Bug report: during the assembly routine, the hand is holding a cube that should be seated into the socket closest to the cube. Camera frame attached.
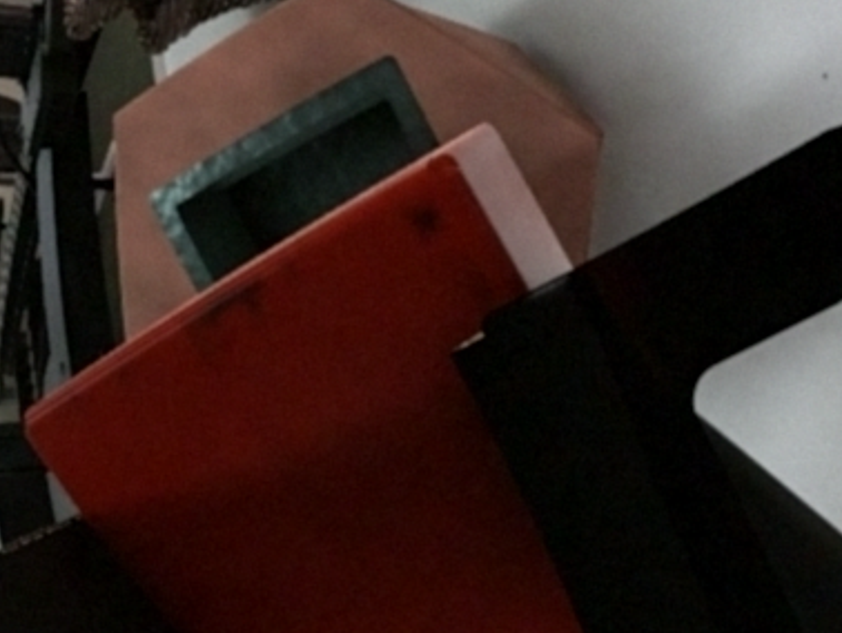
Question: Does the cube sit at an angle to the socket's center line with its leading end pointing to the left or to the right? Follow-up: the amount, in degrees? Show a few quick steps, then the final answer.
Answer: Leading end at [428, 348]
50 mm back along its center line: [343, 559]
If it were straight, that would be at [347, 558]
The difference has a component of 3.9 px to the left
At about 11.32 px/mm, that's 3.9 / 11.32 = 0.3 mm
Its rear end leans asin(0.3 / 50) = 0° that way
=> 0°
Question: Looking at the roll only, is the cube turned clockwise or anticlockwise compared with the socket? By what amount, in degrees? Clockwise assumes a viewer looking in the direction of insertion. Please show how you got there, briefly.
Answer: Across its leading end, its midline runs from [342, 205] to [506, 475]
Matched to the socket, that would run from [351, 200] to [497, 478]
So it's rolled about 4° anticlockwise
=> anticlockwise, 4°
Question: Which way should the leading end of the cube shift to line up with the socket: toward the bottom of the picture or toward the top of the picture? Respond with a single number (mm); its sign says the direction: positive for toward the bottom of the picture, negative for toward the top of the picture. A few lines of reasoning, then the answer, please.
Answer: Leading end at [428, 348], socket at [329, 263]
Gap along the axis ≈ 29.0 mm
Pushed straight in, it lands at [449, 293]
Its miss has a component of 25.0 px toward the bottom of the picture
Scale that way ≈ 4.95 px/mm
Offset = 25.0 / 4.95 = 5.1 mm
=> -5.1
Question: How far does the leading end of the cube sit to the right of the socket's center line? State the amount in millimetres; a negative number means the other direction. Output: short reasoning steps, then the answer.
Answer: Leading end at [428, 348], socket at [329, 263]
Gap along the axis ≈ 29.0 mm
Pushed straight in, it lands at [449, 293]
Its miss has a component of 120.4 px to the right
Scale that way ≈ 5.04 px/mm
Offset = 120.4 / 5.04 = 23.9 mm
=> 23.9
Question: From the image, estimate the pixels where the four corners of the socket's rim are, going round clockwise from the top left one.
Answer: [173, 206], [381, 86], [502, 326], [288, 414]
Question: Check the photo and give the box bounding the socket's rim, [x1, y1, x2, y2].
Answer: [173, 86, 502, 414]
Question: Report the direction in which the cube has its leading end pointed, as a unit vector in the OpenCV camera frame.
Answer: [0.16, -0.26, 0.95]
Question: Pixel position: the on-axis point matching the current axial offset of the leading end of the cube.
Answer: [278, 309]
